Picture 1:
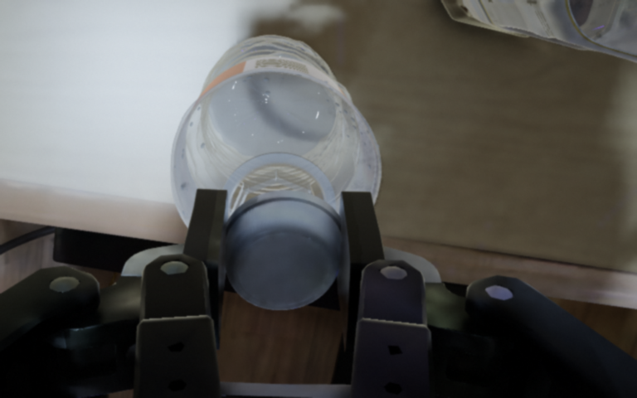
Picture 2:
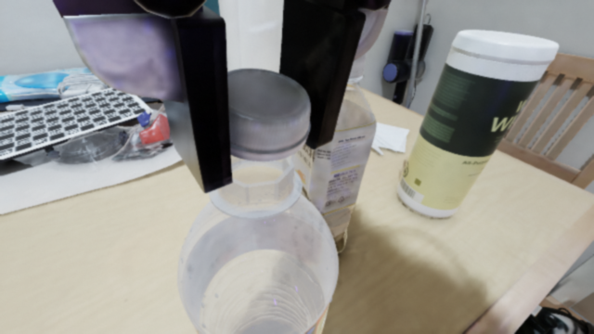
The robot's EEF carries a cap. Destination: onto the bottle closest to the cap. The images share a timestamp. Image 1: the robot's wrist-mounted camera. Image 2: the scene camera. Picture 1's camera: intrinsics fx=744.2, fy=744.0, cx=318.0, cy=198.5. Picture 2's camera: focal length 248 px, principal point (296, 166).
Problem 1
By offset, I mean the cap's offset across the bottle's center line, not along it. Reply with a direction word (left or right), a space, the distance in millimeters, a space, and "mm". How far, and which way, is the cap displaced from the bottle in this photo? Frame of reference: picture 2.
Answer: right 1.4 mm

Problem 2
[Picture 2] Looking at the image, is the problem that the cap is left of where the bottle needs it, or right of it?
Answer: It's right of it.

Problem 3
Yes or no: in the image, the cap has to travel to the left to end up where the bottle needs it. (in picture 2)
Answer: Yes

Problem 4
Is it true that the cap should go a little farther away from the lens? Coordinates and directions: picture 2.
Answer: No

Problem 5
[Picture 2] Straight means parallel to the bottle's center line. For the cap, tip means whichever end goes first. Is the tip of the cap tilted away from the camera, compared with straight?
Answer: Yes

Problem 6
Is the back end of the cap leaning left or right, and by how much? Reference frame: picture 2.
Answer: Right, 7°
